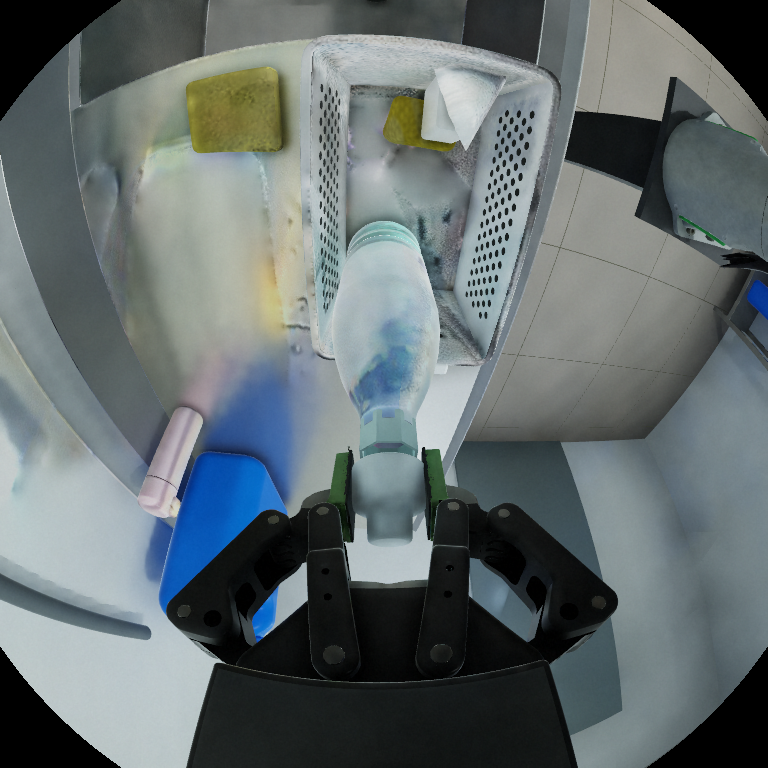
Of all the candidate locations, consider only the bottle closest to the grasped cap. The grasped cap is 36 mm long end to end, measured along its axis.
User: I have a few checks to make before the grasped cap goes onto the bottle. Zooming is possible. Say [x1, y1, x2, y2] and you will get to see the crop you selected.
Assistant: [310, 420, 480, 590]
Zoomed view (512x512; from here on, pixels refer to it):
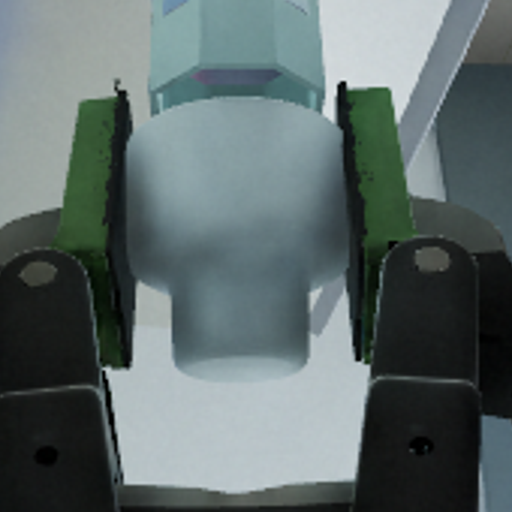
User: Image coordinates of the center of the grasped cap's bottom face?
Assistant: (236, 147)
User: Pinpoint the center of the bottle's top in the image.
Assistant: (236, 111)
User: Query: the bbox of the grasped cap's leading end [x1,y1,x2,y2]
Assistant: [126, 92, 346, 192]
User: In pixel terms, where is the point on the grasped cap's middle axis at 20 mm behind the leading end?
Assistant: (239, 267)
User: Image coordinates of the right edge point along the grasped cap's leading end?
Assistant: (347, 144)
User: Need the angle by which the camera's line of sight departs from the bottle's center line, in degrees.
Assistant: 58
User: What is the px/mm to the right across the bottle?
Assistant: 6.3
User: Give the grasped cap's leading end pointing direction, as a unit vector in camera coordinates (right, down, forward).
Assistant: [-0.01, -0.74, 0.67]
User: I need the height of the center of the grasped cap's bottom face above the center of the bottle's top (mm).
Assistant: 5.4
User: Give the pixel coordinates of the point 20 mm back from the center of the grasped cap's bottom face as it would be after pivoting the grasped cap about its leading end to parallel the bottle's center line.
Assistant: (239, 264)
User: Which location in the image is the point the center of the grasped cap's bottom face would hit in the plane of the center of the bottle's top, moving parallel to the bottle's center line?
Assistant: (236, 118)
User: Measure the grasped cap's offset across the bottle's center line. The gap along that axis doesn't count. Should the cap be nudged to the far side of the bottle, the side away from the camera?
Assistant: No
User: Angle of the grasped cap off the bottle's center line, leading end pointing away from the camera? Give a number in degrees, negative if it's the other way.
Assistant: -3
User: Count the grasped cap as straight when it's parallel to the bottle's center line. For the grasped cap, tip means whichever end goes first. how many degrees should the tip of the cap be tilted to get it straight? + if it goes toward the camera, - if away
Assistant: -3°
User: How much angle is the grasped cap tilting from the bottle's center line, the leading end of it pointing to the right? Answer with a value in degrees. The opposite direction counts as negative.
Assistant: 0
